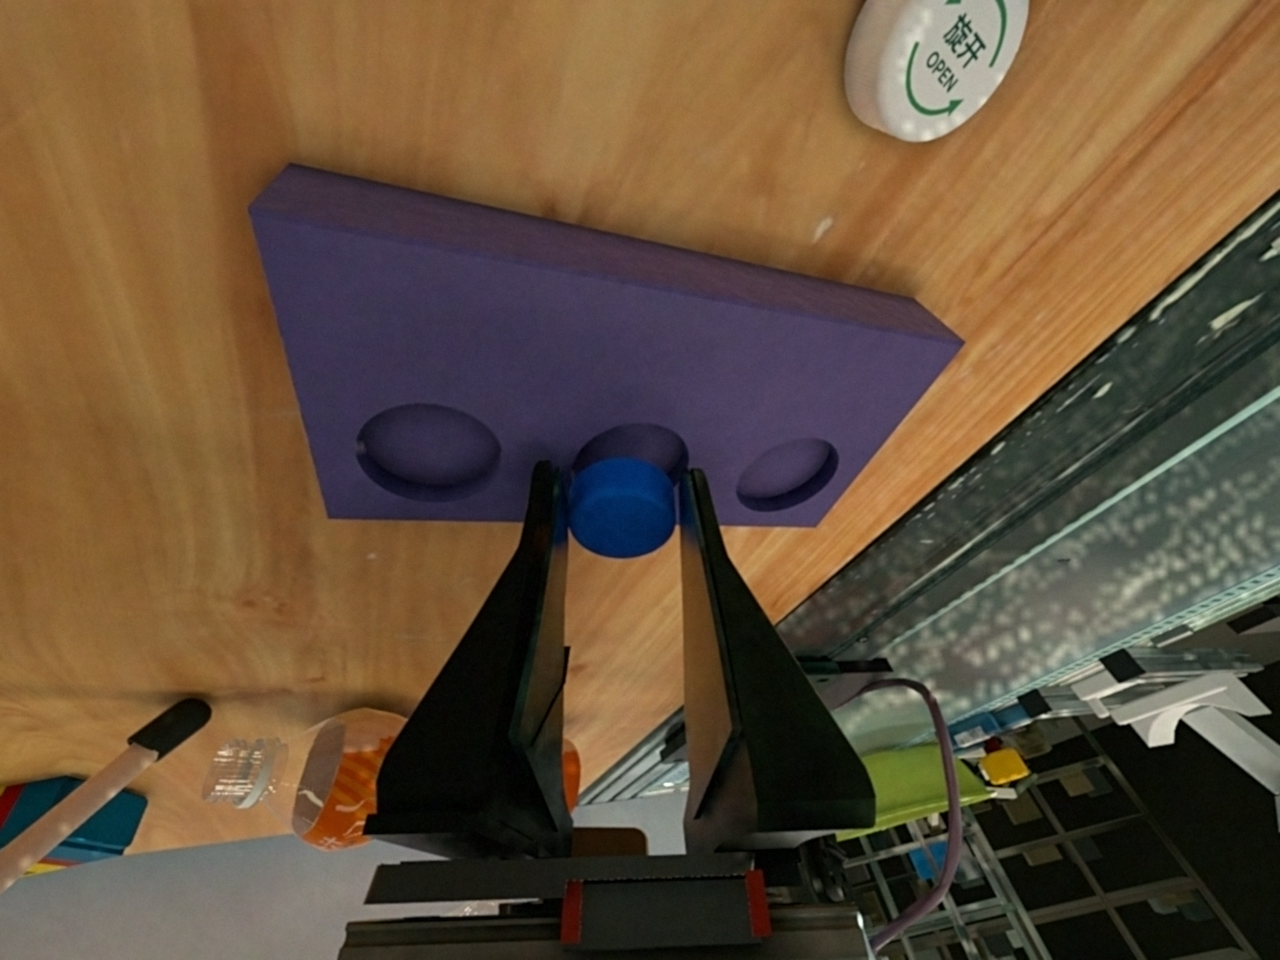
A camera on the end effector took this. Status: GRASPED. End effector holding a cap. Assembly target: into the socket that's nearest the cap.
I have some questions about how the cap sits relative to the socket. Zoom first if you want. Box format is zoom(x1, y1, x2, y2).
zoom(480, 320, 730, 570)
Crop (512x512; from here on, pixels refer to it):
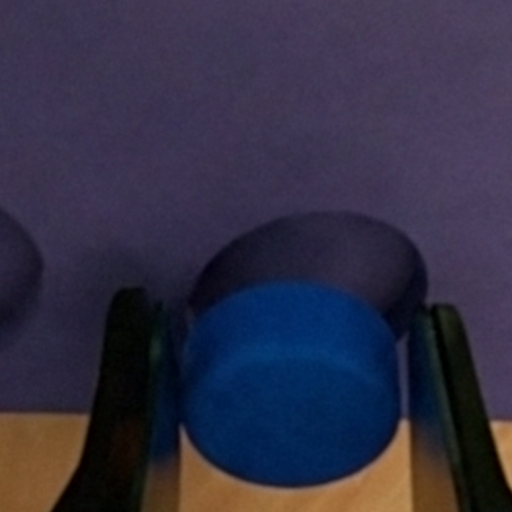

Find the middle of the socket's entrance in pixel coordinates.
(309, 305)

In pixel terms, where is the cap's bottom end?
(291, 362)

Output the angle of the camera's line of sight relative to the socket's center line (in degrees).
47°

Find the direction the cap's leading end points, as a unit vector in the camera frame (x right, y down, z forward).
[-0.03, -0.69, 0.73]

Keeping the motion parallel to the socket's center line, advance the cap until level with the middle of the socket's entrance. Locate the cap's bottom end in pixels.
(280, 314)

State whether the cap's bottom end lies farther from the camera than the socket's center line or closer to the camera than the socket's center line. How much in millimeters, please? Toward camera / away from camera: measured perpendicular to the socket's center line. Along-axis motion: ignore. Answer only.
Farther, 0.4 mm

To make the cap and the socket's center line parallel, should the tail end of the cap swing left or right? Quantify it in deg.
Right, 9°

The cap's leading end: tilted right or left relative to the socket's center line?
Right

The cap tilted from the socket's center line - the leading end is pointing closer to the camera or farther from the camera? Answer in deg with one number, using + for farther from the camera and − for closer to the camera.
5

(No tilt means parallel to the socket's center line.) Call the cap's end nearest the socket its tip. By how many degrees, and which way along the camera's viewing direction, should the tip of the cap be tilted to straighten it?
5° toward the camera
